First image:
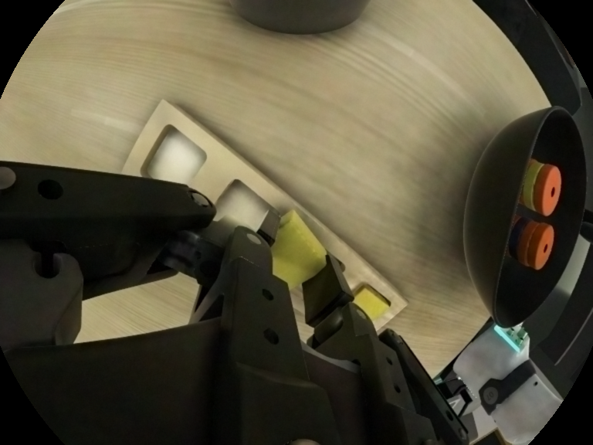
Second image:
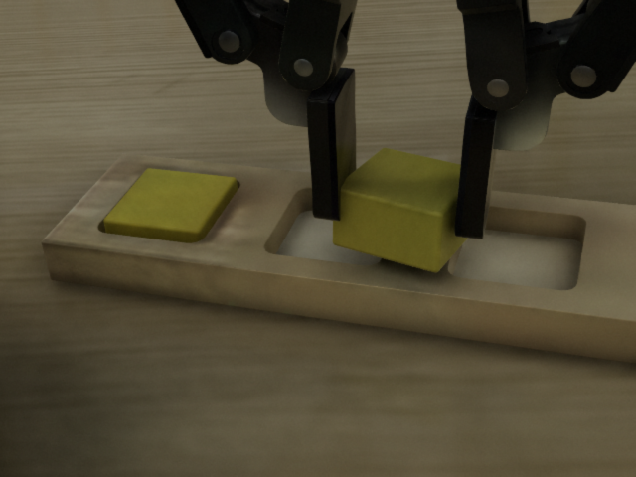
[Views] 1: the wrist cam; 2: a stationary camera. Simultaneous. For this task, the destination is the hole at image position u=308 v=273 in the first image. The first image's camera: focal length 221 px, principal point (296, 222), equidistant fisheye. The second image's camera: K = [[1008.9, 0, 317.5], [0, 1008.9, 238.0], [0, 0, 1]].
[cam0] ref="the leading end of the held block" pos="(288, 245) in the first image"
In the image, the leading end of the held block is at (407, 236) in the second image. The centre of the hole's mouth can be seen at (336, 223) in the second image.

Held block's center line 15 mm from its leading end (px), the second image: (410, 186)
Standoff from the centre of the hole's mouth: 3.8 mm
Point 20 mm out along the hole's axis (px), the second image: (332, 162)
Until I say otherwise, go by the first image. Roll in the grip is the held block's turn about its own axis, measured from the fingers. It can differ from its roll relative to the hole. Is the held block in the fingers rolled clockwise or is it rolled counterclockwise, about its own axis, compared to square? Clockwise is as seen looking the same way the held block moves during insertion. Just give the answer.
Clockwise
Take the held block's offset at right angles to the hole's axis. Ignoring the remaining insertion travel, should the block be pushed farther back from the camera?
Yes.
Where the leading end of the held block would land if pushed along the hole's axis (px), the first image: (288, 242)
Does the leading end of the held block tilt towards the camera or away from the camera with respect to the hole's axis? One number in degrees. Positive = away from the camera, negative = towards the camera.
-2
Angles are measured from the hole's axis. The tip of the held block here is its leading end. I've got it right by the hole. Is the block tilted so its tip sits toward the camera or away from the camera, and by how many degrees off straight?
Tip toward the camera, 2°
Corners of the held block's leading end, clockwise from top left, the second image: (330, 246), (380, 201), (480, 226), (437, 275)
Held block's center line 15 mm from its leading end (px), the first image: (285, 259)
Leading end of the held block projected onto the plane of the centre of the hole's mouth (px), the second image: (407, 247)
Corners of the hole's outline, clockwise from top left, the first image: (307, 235), (348, 267), (308, 304), (268, 277)
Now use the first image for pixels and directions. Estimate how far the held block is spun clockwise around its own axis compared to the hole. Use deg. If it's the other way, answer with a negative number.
+12
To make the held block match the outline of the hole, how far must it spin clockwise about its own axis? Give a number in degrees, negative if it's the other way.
-12
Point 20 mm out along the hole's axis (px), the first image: (311, 292)
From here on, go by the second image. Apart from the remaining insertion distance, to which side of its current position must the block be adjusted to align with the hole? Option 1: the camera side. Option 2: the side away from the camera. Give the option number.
2
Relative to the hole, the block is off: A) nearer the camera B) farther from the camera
A
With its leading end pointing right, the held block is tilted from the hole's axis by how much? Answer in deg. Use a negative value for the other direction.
-4
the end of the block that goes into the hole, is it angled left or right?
left
